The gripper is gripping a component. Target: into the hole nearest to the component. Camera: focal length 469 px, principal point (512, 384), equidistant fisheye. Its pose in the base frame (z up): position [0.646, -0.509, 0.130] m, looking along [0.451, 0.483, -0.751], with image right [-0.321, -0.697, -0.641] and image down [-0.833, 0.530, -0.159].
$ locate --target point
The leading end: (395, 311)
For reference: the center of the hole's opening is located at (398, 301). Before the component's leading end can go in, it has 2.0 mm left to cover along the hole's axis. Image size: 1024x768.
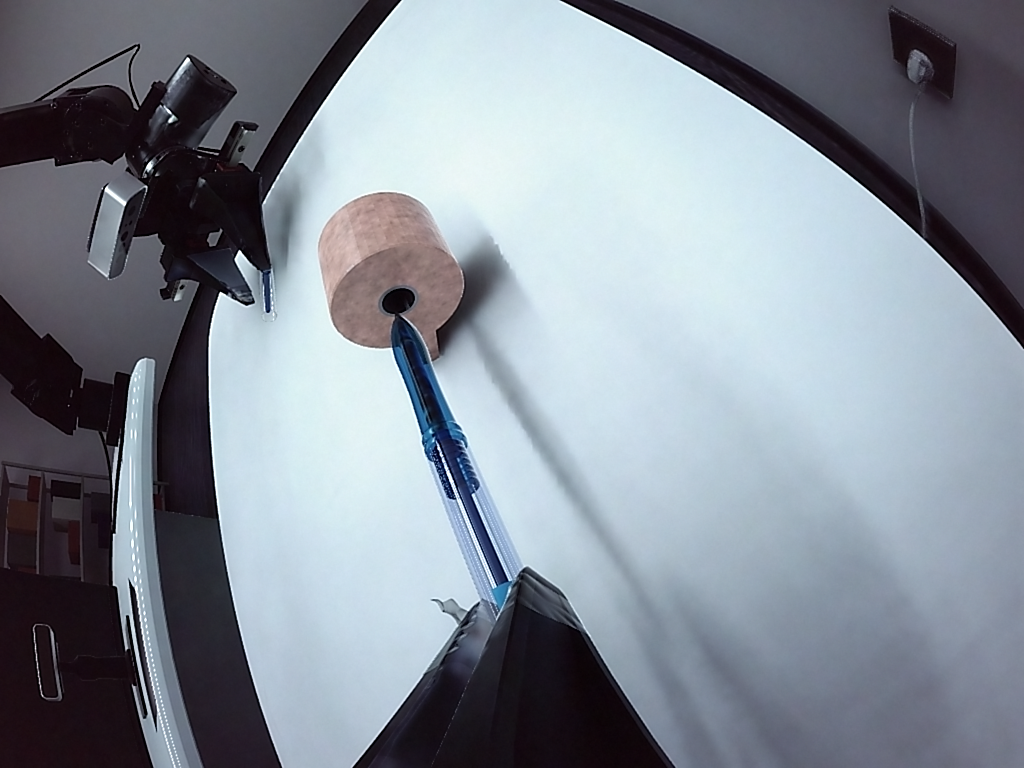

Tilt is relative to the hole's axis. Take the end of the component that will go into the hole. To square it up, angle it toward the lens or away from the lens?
Toward the lens

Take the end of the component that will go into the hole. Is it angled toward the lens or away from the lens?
Away from the lens

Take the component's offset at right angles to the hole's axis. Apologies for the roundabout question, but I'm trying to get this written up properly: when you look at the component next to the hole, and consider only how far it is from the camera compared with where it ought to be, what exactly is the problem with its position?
It's too far from the camera

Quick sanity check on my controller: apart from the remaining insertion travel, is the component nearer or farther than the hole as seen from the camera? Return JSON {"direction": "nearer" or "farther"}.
{"direction": "farther"}

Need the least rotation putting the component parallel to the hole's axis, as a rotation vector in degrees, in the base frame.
[1, -7, -6]

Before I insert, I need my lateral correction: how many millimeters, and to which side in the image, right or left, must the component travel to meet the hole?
1.9 mm, right

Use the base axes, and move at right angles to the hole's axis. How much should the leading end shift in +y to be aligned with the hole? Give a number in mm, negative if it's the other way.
-2.7
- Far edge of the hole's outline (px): (402, 312)
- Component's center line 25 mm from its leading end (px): (414, 363)
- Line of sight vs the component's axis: 37°
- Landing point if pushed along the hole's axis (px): (394, 307)
